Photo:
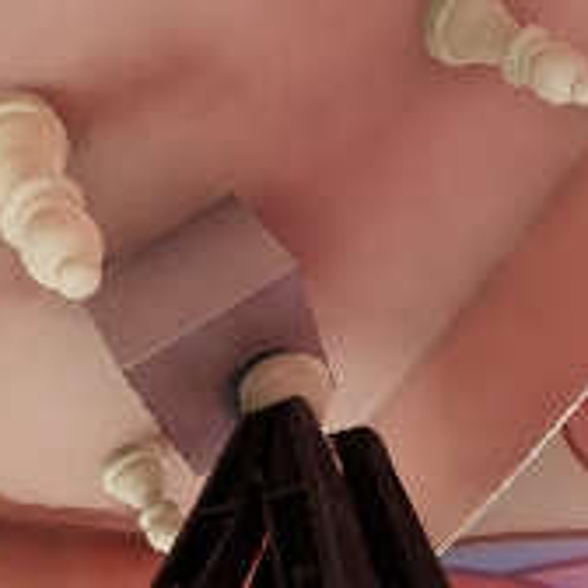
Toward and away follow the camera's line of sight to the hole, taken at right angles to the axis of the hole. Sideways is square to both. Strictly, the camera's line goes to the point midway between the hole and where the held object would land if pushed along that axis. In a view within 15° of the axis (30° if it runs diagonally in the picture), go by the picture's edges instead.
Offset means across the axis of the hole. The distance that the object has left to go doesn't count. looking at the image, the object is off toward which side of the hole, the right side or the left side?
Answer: the right side
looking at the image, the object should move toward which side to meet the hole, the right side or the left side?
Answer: the left side
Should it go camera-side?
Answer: No.
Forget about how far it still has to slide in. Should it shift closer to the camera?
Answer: No
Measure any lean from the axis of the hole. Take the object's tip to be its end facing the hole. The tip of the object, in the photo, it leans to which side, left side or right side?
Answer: right
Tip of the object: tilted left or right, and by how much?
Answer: Right by 15.0°
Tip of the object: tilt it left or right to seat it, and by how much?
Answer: Left by 15.0°
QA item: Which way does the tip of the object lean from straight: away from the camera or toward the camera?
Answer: The tip leans 12.6° away from the camera.
